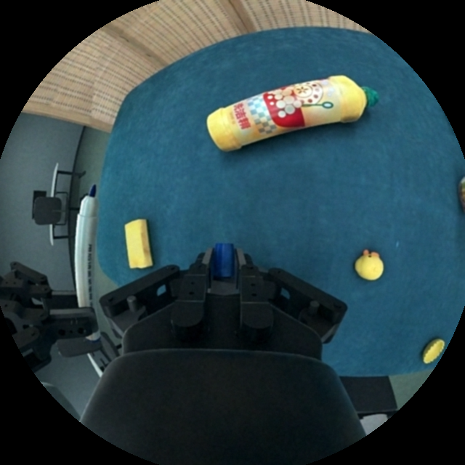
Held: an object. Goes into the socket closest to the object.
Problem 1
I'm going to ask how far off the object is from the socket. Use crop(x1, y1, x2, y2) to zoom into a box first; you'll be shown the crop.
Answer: crop(160, 220, 260, 320)
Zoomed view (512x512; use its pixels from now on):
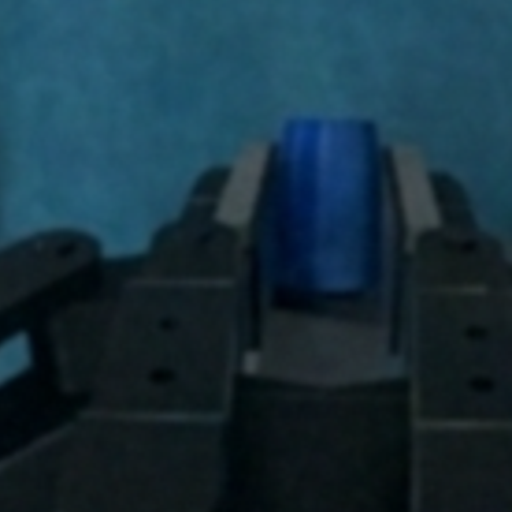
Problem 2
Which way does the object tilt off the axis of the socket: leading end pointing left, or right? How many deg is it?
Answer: right, 13.1 degrees
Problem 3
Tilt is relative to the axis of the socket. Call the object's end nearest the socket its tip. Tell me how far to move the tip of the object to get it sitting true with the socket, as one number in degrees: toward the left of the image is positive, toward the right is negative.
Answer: 13.1°
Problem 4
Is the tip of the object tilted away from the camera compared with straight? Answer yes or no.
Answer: no
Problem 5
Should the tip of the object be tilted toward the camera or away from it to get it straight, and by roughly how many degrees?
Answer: Away from the camera, 13.9°
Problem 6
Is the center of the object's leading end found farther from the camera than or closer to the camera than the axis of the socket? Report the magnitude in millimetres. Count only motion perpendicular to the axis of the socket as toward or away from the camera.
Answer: closer, 12 mm
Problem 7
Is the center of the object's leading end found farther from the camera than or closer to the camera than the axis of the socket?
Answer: closer
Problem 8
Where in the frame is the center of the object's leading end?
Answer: [327, 282]
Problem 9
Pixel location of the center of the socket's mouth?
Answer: [321, 273]
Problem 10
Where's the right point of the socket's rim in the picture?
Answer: [371, 286]
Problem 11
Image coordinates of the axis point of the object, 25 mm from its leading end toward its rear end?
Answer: [329, 142]
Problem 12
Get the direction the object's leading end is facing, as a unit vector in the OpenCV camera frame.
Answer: [-0.02, 1.00, -0.08]
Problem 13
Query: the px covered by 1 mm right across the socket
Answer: 5.2
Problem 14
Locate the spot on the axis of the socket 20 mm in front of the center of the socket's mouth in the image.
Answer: [345, 178]
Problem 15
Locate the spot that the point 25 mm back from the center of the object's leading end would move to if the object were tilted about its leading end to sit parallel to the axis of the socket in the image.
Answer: [360, 151]
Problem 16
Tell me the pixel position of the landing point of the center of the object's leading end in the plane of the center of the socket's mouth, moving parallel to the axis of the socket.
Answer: [321, 302]
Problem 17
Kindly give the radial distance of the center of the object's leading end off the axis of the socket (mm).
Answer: 12 mm
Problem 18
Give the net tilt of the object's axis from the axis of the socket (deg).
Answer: 19.0 degrees
